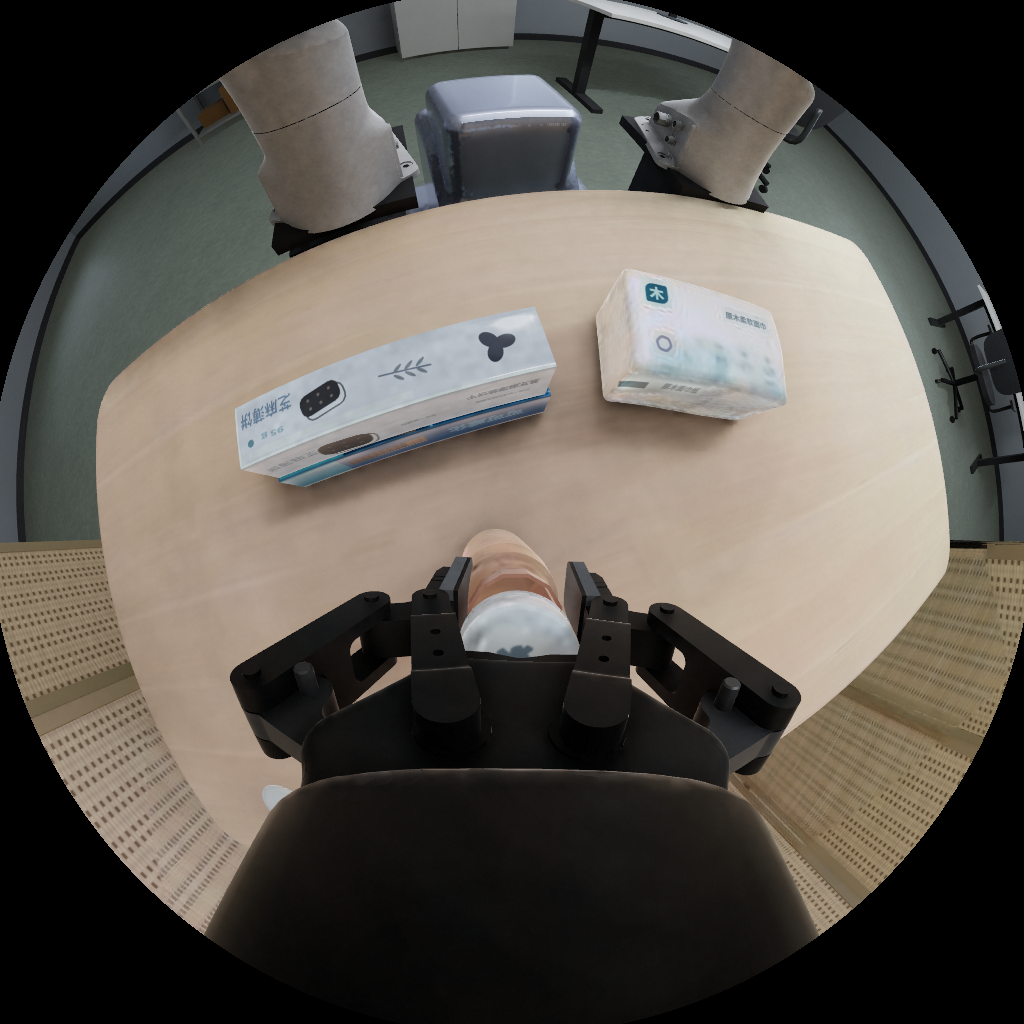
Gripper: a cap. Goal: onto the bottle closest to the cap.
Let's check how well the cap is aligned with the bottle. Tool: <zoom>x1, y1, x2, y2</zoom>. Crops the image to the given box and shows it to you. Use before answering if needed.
<zoom>360, 480, 610, 730</zoom>
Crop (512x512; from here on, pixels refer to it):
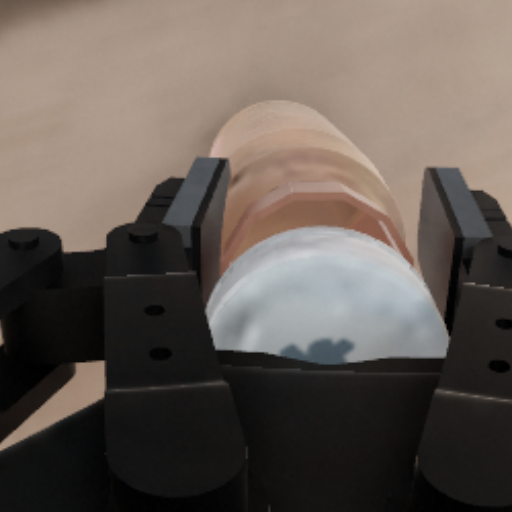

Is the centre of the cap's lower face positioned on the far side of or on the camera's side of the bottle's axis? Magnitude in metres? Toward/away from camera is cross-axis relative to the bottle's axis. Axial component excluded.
far side, 0.008 m

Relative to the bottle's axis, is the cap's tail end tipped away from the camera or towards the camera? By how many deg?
towards, 2°

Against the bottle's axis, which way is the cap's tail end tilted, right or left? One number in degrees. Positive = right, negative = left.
-2
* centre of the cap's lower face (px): x=320, y=340
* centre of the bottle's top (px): x=318, y=286
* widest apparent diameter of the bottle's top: 196 px
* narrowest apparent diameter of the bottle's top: 184 px
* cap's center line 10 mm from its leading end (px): x=322, y=359
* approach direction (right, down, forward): [-0.06, 0.02, 1.00]
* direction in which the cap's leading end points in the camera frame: [-0.01, 0.05, 1.00]
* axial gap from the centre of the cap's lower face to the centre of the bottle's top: 0.005 m
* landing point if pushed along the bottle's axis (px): x=318, y=331
